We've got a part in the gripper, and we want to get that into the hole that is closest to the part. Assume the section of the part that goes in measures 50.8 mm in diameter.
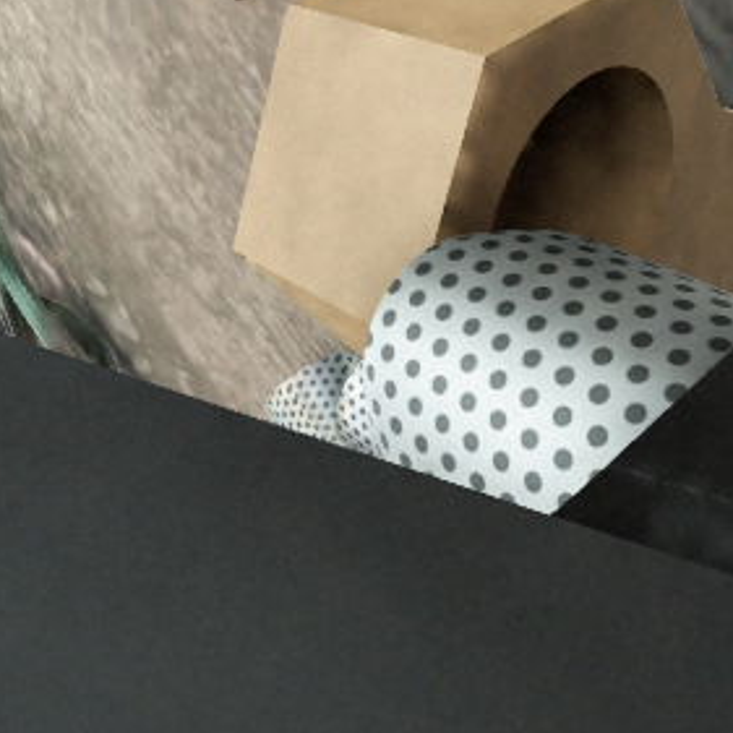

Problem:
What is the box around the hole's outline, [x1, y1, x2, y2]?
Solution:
[486, 66, 673, 355]

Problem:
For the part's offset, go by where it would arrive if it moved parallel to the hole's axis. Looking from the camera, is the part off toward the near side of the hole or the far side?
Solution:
Near side

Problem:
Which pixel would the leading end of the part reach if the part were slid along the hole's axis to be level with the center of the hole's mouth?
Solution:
(446, 348)

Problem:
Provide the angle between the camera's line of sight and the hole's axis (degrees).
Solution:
60 degrees

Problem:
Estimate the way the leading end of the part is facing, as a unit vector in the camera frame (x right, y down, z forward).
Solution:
[-0.67, -0.36, 0.65]

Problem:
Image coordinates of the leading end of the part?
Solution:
(460, 356)

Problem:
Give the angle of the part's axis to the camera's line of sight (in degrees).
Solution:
56 degrees

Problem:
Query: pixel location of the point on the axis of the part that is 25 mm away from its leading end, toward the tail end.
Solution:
(588, 428)

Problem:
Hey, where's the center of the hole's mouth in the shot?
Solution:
(586, 216)

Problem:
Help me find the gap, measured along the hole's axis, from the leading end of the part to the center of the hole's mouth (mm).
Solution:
3.0 mm
